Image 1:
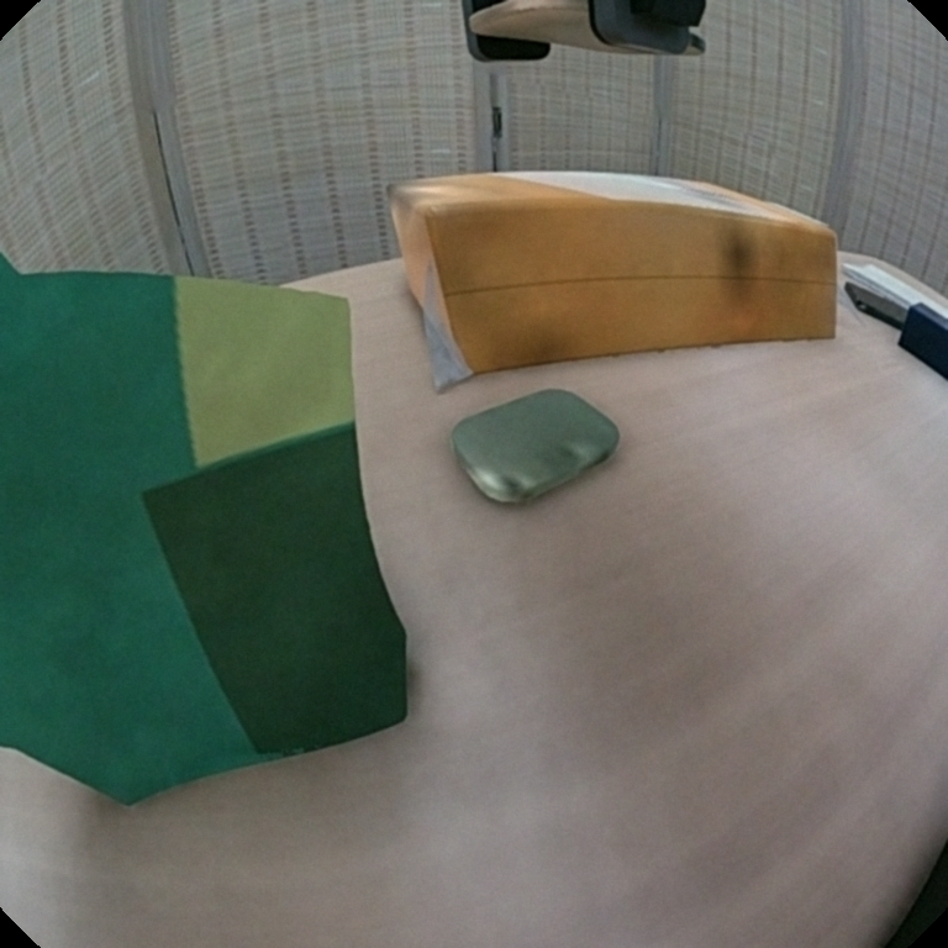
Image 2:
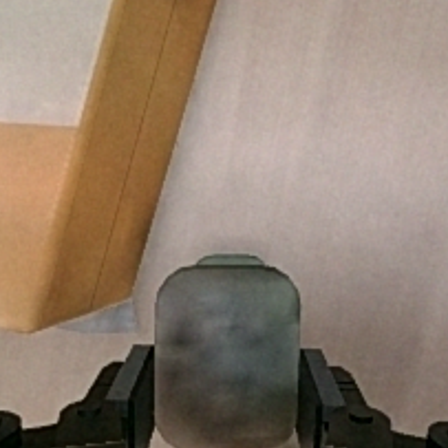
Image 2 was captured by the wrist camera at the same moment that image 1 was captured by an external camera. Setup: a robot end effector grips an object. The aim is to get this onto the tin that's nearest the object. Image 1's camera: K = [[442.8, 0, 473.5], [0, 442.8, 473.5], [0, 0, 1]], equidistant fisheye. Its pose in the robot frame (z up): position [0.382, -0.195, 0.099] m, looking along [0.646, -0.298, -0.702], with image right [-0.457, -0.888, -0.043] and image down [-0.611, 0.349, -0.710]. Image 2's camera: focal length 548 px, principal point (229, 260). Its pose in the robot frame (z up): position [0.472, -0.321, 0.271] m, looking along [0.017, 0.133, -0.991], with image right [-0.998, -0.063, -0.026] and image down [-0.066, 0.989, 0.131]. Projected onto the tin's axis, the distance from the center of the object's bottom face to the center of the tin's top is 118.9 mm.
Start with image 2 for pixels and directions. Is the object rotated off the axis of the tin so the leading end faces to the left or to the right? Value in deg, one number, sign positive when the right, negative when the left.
-1

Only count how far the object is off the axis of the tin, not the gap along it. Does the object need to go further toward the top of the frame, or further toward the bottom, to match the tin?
Further toward the bottom

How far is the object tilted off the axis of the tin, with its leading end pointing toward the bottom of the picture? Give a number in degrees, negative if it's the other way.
0

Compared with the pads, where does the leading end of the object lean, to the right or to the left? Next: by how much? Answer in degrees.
Can't tell exactly from this view: somewhere between 26 degrees left and 11 degrees right. I'd look again from closer, or from another side.
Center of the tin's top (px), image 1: (536, 431)
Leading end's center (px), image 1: (591, 35)
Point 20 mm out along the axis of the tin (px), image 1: (539, 380)
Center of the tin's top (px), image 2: (229, 309)
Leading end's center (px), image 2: (226, 358)
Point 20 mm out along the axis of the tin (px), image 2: (228, 318)
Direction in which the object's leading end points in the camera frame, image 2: [0.01, -0.13, 0.99]
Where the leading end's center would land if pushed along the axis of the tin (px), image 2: (233, 283)
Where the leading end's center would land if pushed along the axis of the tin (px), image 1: (569, 421)
